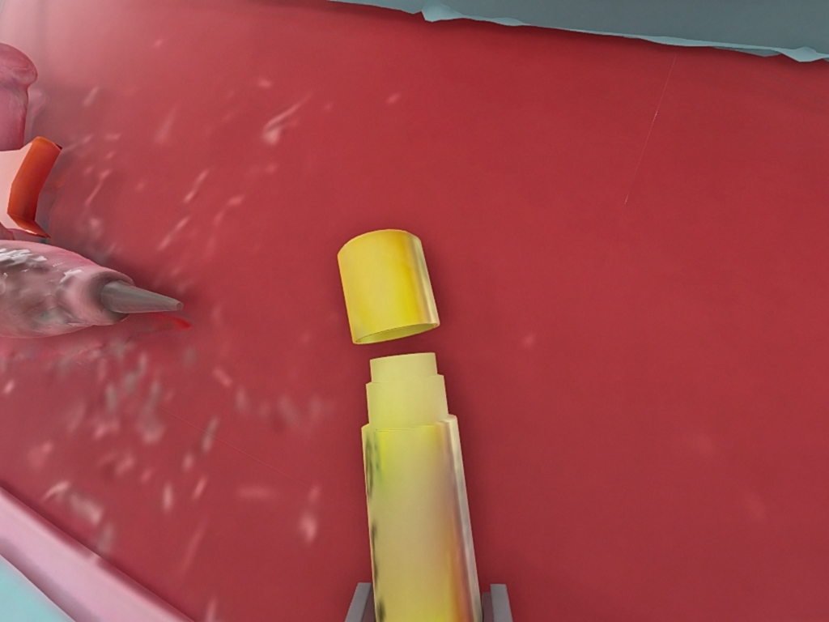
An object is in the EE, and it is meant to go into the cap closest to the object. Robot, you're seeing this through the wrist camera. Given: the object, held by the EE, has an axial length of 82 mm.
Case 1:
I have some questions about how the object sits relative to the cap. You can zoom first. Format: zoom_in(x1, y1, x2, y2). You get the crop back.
zoom_in(200, 142, 680, 622)
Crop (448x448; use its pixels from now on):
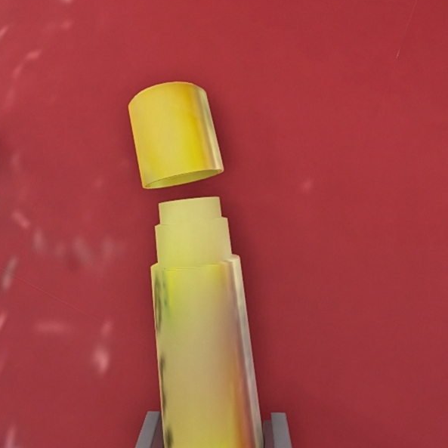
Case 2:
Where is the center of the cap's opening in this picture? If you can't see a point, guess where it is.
(183, 179)
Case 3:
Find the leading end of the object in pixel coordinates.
(189, 200)
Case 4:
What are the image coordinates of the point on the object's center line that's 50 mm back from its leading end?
(209, 399)
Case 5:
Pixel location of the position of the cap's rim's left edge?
(148, 186)
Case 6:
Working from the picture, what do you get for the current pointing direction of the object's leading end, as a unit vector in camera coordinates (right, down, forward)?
[-0.11, -0.98, 0.19]
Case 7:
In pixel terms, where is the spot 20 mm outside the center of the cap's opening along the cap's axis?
(198, 248)
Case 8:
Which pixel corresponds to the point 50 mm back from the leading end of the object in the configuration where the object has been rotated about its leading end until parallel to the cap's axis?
(229, 395)
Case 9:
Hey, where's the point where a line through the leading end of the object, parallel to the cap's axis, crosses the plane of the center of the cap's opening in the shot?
(184, 178)
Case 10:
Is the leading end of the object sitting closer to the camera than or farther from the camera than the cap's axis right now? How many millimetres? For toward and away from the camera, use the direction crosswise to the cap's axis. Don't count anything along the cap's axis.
Unclear from this view: somewhere between 4.0 mm closer and 6.0 mm farther. A closer look or another angle would help.
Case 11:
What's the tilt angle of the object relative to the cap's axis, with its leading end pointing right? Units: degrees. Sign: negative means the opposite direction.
6
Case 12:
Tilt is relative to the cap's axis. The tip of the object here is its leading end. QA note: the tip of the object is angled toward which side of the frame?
Right
